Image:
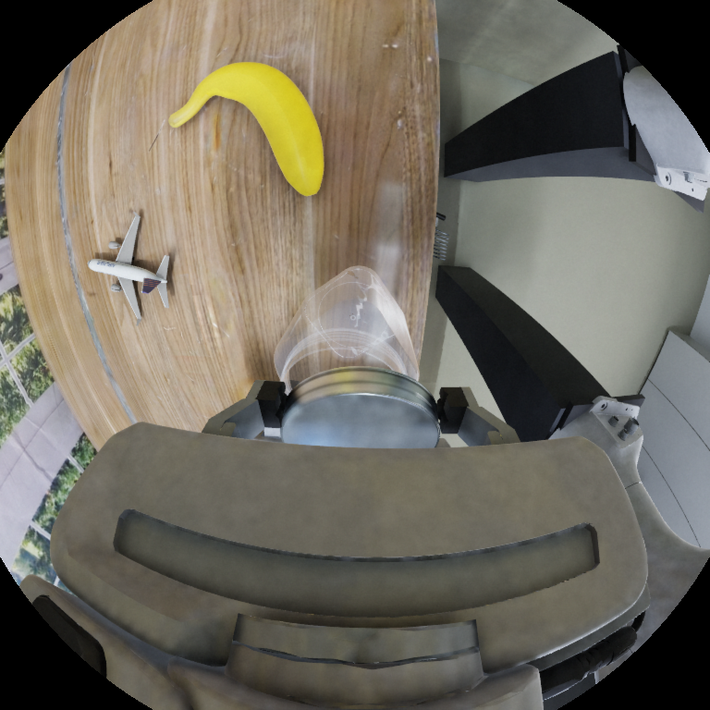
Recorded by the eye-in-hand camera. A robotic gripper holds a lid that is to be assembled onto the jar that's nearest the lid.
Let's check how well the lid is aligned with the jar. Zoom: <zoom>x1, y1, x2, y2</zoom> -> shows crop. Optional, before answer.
<zoom>190, 220, 510, 540</zoom>
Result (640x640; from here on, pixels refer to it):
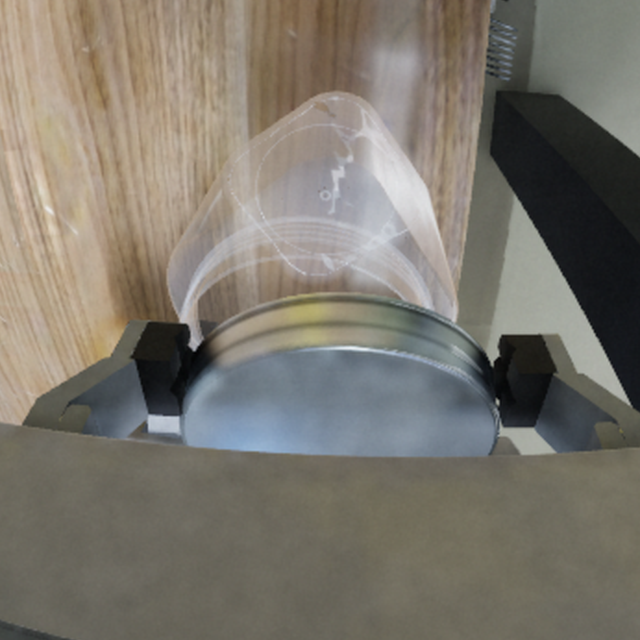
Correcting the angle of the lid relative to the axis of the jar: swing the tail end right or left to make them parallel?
left
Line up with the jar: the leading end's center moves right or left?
left
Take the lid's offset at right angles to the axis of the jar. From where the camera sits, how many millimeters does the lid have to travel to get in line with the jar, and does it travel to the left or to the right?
11.1 mm, to the left
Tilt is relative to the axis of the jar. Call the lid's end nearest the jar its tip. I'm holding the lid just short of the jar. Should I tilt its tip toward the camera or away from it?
Away from the camera.
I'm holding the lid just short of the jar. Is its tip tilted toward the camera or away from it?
Toward the camera.
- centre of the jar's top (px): [303, 368]
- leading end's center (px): [340, 402]
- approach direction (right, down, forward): [0.05, -0.51, 0.86]
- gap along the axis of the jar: 13.2 mm
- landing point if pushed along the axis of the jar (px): [341, 371]
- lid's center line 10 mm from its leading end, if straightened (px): [338, 429]
